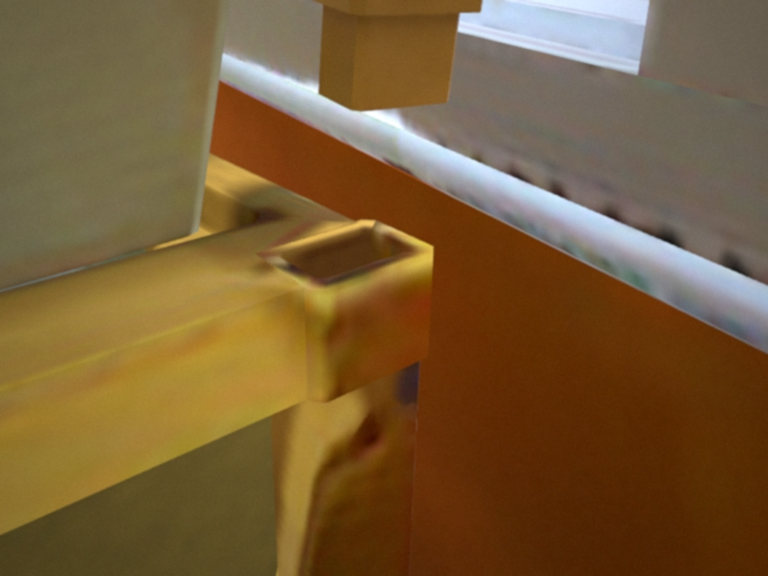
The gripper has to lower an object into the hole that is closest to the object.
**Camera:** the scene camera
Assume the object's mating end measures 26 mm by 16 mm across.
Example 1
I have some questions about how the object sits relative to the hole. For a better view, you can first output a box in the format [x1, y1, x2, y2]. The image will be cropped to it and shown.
[150, 0, 550, 400]
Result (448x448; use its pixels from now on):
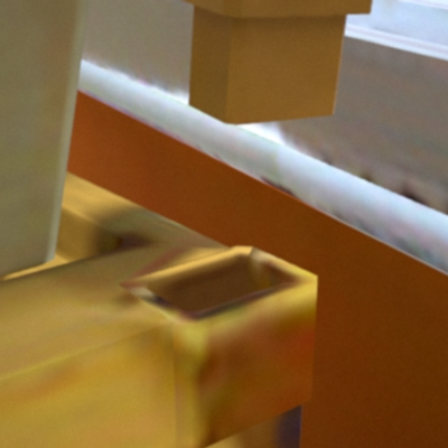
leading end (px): (262, 108)
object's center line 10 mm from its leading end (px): (267, 56)
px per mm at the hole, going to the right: 4.9
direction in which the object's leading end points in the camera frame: [-0.09, 0.88, 0.47]
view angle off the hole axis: 66°

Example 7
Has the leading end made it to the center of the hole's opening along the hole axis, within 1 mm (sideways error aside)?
no
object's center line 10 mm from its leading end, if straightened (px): (263, 56)
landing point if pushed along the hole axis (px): (259, 268)
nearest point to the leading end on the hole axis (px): (218, 116)

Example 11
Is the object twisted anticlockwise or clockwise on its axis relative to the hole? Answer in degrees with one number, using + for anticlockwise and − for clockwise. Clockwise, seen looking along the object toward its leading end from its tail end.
-5

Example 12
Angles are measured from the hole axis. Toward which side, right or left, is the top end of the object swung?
right

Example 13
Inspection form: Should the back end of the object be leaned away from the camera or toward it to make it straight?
The back end should be leaned 2° away from the camera.

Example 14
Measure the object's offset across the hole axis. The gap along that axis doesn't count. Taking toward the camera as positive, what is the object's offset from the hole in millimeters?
-7.1 mm
